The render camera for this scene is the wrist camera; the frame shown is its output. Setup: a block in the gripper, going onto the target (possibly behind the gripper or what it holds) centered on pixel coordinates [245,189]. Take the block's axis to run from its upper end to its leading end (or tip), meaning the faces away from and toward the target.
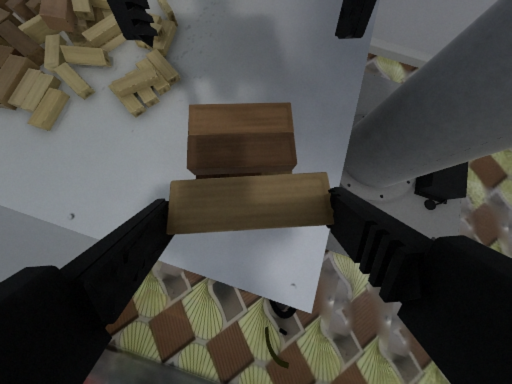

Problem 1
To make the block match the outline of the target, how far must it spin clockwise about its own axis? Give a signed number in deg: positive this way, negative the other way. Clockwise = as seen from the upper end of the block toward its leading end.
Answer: 1
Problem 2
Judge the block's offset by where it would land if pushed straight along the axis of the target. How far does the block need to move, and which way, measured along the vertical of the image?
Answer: 14.2 mm toward the top
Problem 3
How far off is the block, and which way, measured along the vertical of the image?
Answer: 14.2 mm toward the bottom
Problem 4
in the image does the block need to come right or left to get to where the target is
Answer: left
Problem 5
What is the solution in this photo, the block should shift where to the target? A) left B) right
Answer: A
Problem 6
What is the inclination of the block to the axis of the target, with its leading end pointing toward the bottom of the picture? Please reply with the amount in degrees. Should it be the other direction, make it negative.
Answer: 4
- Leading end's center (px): [251, 206]
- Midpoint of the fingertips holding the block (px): [251, 209]
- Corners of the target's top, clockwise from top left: [227, 173], [261, 172], [262, 205], [228, 207]
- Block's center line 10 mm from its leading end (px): [251, 202]
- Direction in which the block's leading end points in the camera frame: [0.00, 0.26, 0.97]
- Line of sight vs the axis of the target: 12°
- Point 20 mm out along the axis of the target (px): [243, 181]
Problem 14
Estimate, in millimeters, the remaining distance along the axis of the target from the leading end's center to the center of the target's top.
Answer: Unclear from nearly end-on: about 17 to 28 mm. A look from the side would help.
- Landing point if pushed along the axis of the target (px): [251, 210]
